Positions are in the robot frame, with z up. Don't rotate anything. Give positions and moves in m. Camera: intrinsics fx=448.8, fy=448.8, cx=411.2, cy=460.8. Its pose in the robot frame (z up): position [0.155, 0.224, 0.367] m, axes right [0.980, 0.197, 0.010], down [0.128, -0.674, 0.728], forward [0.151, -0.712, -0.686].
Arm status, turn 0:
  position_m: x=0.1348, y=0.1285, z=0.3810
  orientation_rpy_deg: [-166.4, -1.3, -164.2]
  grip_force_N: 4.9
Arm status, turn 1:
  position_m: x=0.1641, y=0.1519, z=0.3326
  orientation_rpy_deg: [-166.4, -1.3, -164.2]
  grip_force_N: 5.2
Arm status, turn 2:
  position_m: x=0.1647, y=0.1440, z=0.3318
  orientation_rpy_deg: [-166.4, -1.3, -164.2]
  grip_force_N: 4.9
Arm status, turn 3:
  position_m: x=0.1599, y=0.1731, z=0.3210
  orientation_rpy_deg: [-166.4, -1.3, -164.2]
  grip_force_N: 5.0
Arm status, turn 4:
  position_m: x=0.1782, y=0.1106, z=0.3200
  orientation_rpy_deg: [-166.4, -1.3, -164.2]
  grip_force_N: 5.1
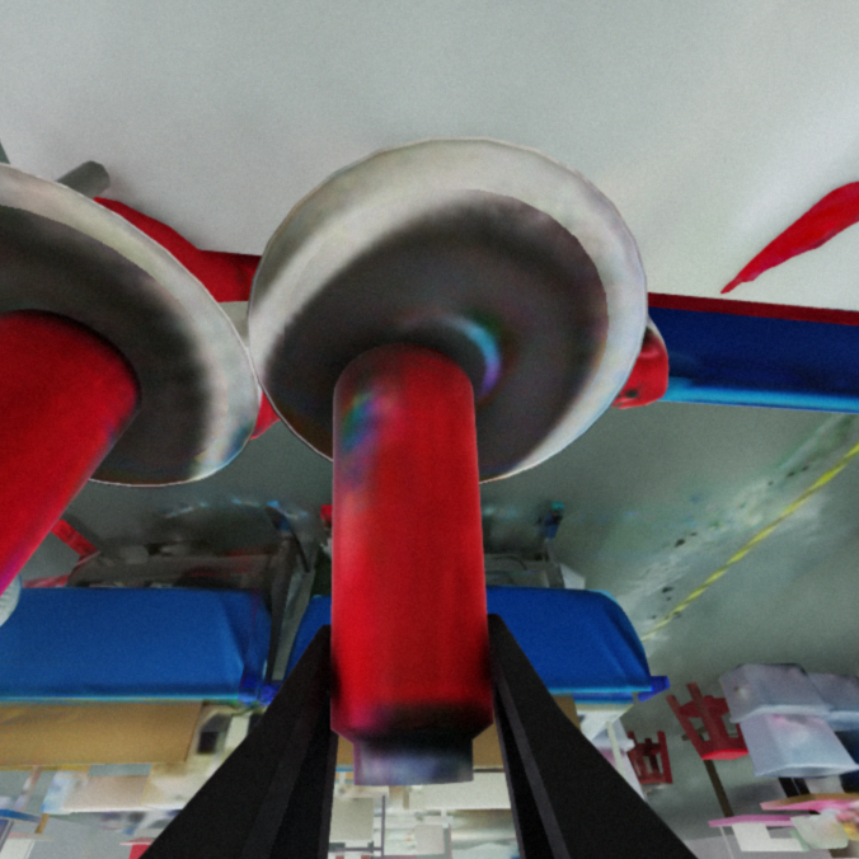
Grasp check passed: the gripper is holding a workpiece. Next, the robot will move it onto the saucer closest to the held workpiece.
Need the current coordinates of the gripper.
x=0.1782, y=0.1106, z=0.3200
